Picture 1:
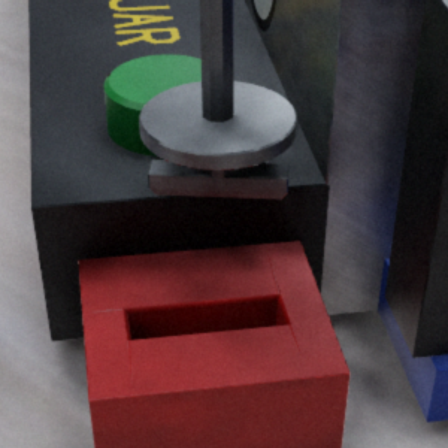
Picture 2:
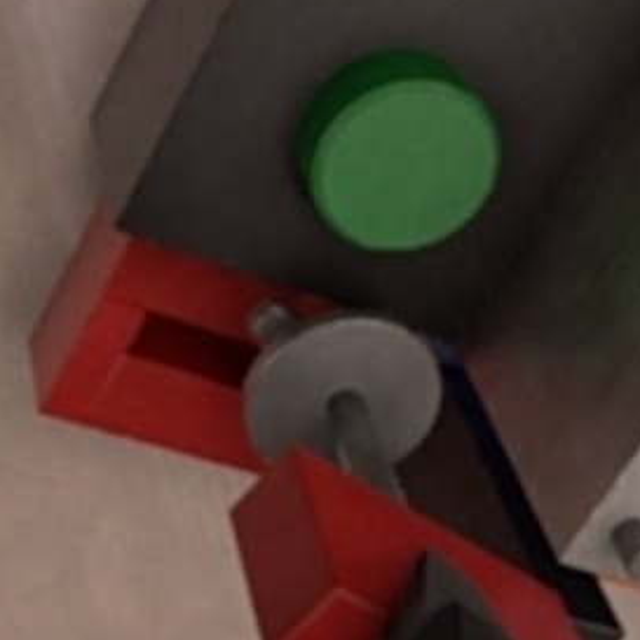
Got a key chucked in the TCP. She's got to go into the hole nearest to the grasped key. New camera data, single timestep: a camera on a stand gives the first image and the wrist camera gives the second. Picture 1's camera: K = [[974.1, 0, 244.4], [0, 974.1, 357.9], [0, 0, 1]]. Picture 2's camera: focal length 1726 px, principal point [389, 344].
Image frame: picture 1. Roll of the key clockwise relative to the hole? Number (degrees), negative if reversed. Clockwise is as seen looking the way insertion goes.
13
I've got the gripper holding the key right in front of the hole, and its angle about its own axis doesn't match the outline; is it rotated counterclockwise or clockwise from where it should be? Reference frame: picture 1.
It's rotated 13° clockwise from where it should be.
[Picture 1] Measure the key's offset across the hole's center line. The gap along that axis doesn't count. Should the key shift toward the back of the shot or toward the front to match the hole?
Toward the front
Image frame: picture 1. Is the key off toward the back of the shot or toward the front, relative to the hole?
Toward the back
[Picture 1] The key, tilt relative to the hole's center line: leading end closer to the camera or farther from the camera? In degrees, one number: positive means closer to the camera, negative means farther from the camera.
0
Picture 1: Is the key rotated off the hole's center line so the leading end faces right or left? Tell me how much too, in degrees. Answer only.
Right, 1°
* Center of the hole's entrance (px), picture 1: [206, 316]
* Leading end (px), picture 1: [219, 193]
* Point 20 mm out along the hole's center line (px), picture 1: [204, 217]
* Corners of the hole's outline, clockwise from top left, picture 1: [125, 310], [278, 295], [287, 323], [129, 338]
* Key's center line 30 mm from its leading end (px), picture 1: [217, 25]
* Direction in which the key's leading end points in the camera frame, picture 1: [-0.01, 0.75, 0.66]
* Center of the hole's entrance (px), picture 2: [221, 359]
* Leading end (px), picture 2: [321, 340]
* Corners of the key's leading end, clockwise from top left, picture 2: [266, 287], [393, 367], [372, 389], [245, 311]
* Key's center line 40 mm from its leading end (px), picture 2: [390, 530]
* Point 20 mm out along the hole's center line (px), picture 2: [246, 443]
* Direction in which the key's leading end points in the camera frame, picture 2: [-0.24, -0.56, 0.79]
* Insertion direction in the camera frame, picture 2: [-0.24, -0.57, 0.79]
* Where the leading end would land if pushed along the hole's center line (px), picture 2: [299, 283]
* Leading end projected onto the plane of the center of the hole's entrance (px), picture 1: [219, 261]
